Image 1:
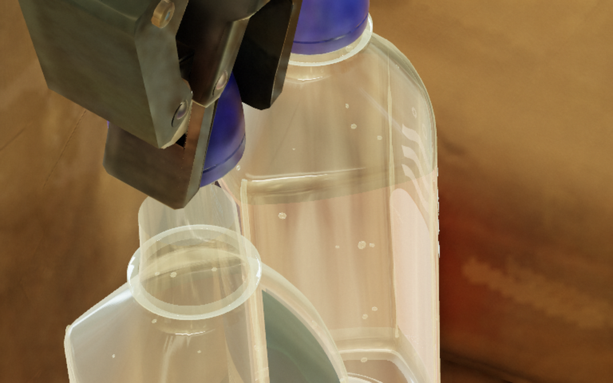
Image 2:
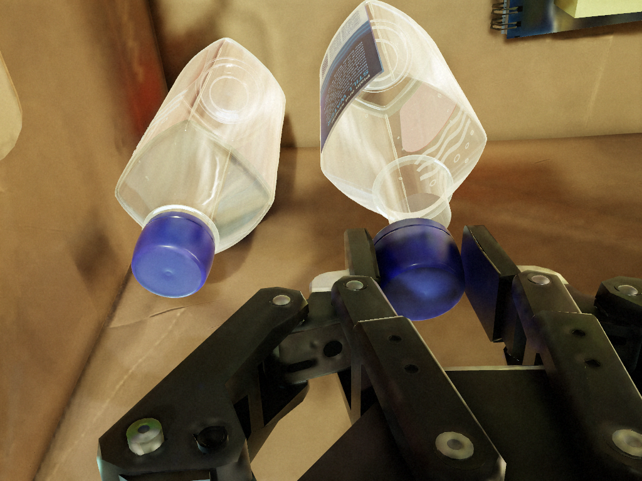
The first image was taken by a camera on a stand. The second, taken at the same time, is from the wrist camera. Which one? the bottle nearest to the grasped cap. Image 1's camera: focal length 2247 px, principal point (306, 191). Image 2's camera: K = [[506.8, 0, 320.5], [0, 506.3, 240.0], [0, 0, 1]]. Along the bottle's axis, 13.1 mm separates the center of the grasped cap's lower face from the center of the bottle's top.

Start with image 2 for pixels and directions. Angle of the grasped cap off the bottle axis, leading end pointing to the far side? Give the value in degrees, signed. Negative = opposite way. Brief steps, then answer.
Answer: If it were straight, the grasped cap would be seen about 41° from end-on
It's seen about 44° from end-on
Its back end leans 44 - 41 = 3° to the far side, so its leading end points to the near side
Answer: -3
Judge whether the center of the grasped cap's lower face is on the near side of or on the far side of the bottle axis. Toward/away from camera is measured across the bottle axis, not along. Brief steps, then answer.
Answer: Image 2: leading end at (410, 248), bottle at (420, 218)
Image 1: leading end at (181, 152), bottle at (187, 212)
Let g be the gap along the axis, d the offset away from image 2's camera, and s the offset to the right in image 2
s ≈ -5.9 mm
In image 2 it looks 9.3 mm out along the axis: 0.61 g + 0.79 d + 0.02 s = 9.3
In image 1 it looks 0.3 mm across the axis (right is positive): -0.94 d - 0.33 s = 0.3
Solving: g = 13.2 mm, d = 1.8 mm
Answer: far side
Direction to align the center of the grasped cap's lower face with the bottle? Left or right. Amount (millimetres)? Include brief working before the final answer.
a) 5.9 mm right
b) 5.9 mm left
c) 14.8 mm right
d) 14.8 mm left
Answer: Leading end at (410, 248), bottle at (420, 218)
Gap along the axis ≈ 13.1 mm
Pushed straight on, it lands at (405, 226)
Its miss has a component of 16.3 px left
Scale that way ≈ 2.75 px/mm
Offset = 16.3 / 2.75 = 5.9 mm
Answer: a
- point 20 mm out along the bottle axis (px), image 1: (180, 146)
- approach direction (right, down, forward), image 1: [0.05, 0.75, 0.66]
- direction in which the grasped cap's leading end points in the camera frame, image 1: [0.11, 0.76, 0.64]
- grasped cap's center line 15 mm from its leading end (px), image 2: (417, 279)
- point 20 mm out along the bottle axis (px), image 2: (429, 253)
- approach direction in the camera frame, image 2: [-0.01, -0.62, 0.78]
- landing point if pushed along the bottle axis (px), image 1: (186, 195)
